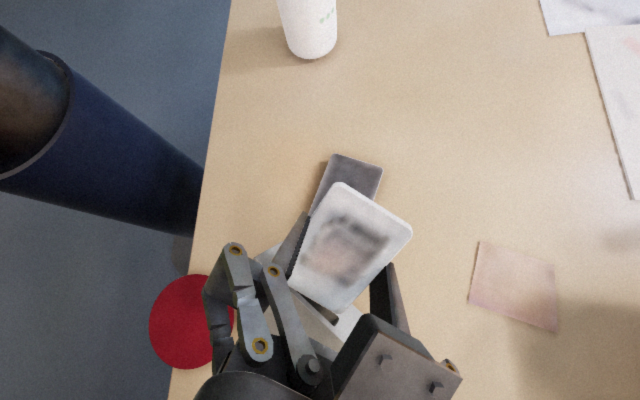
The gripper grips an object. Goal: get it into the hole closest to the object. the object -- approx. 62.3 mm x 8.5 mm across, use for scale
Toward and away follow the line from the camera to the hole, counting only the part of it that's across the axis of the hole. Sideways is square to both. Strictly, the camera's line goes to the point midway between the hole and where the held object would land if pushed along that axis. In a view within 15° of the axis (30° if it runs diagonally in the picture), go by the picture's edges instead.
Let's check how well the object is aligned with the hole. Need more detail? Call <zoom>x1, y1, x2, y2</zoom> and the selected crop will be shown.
<zoom>230, 160, 440, 370</zoom>
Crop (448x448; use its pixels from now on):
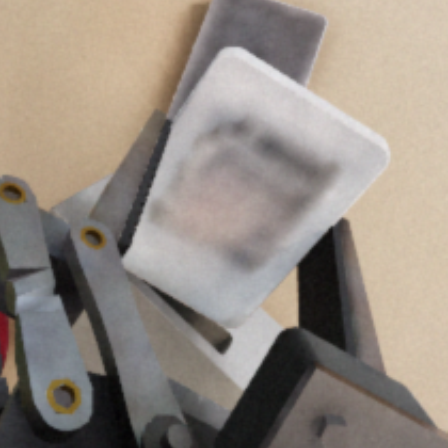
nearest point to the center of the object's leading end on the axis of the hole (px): (176, 271)
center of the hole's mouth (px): (164, 286)
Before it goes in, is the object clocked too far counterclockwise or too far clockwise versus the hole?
counterclockwise
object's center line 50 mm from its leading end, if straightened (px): (234, 190)
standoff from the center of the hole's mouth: 9 mm
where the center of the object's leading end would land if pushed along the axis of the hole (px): (153, 300)
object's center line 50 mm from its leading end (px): (237, 192)
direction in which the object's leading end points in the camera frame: [-0.51, 0.76, 0.41]
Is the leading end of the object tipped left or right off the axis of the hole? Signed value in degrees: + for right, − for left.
-1
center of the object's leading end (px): (164, 284)
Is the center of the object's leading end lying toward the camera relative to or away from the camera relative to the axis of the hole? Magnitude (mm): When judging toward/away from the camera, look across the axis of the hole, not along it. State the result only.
toward, 10 mm
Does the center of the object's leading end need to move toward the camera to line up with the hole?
no
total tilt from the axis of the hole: 1°
